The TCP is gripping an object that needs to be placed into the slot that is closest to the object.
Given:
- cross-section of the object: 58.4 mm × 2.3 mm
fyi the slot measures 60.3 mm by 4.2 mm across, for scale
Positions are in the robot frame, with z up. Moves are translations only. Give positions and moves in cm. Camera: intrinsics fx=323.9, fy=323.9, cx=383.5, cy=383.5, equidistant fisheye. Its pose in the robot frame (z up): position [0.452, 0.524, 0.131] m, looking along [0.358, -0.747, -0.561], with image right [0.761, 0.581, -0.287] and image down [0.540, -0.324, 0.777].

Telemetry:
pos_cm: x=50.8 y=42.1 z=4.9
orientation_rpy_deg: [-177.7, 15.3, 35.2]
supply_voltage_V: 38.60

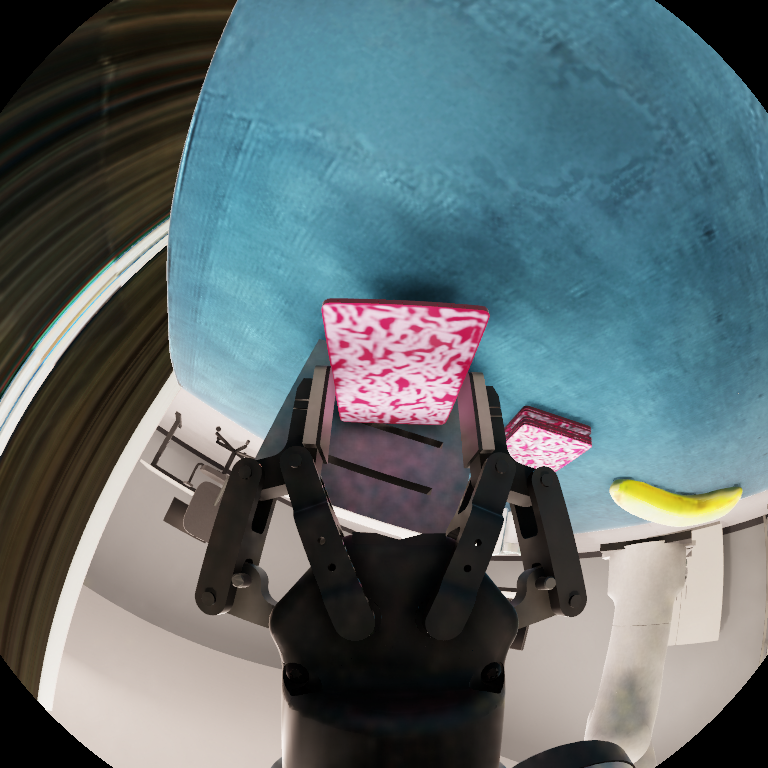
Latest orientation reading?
[-177.7, 15.3, 35.2]

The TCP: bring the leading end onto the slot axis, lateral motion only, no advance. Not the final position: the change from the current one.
x=0.1 y=0.0 z=0.3
